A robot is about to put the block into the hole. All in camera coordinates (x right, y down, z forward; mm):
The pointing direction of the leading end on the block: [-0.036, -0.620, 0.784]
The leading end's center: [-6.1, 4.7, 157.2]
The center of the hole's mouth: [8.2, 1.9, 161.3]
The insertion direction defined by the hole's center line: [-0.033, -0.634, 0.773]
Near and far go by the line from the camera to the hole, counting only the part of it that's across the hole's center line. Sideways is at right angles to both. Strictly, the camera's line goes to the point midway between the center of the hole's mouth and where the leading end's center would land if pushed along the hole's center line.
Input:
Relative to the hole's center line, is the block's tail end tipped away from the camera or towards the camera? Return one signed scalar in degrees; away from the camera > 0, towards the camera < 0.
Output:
-1
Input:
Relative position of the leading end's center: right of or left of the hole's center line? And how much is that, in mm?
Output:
14 mm left
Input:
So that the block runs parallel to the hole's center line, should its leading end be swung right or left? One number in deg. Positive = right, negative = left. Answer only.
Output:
0
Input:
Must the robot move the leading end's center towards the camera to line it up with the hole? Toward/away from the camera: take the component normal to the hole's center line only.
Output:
no
